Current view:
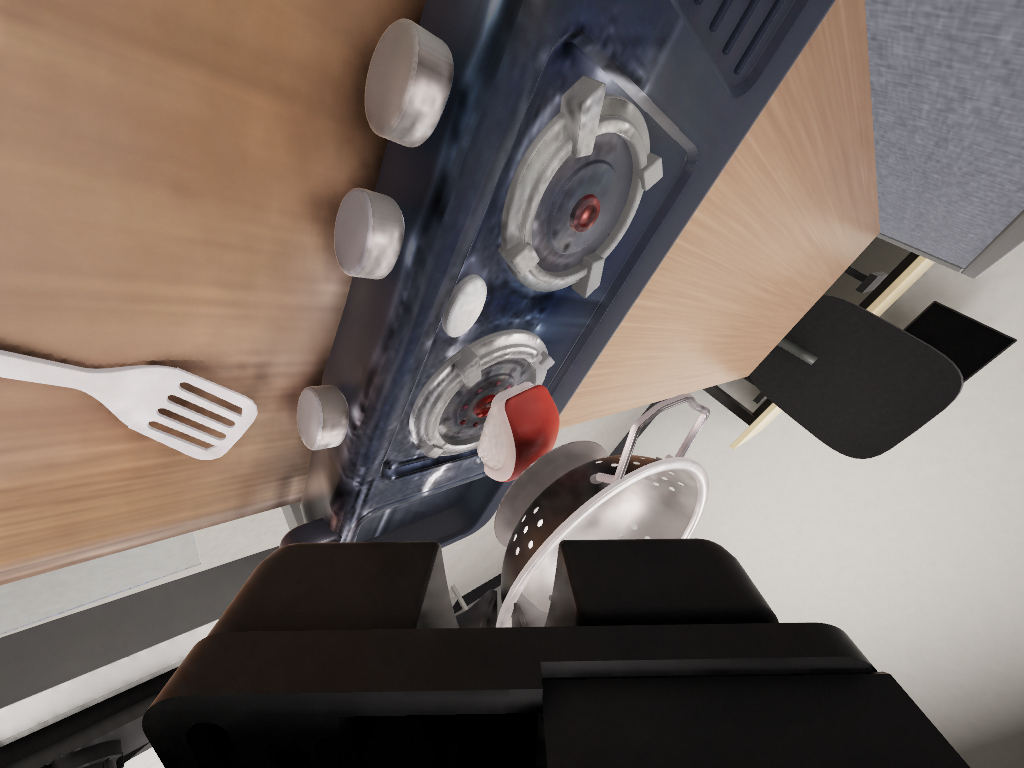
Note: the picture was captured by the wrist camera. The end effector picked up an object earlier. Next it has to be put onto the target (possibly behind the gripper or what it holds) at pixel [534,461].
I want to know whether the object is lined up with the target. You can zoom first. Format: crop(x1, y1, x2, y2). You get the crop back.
crop(450, 370, 650, 570)
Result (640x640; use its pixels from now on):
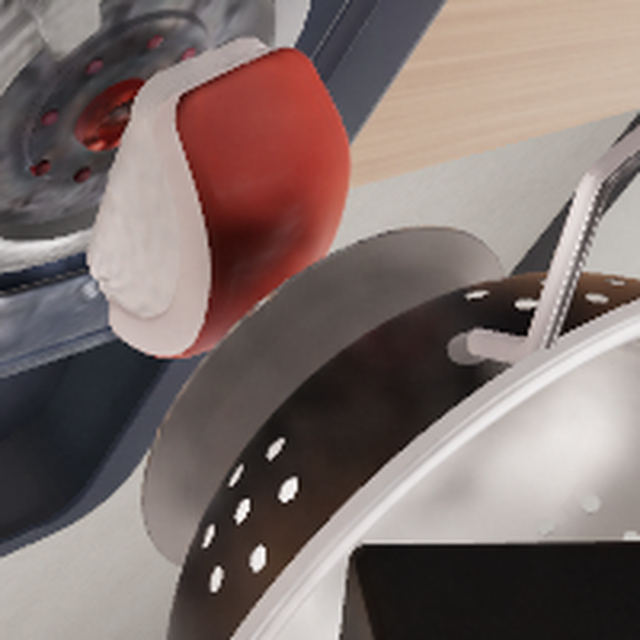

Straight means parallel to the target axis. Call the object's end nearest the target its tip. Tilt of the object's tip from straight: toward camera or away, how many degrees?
Away, 16°

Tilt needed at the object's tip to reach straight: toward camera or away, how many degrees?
Toward, 16°

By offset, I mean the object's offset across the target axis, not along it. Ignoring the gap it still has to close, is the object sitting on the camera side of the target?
Yes
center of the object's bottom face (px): [333, 404]
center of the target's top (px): [269, 294]
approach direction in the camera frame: [-0.59, -0.64, 0.50]
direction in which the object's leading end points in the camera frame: [-0.50, -0.48, 0.72]
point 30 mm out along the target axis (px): [404, 454]
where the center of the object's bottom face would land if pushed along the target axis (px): [244, 296]
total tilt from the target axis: 16 degrees
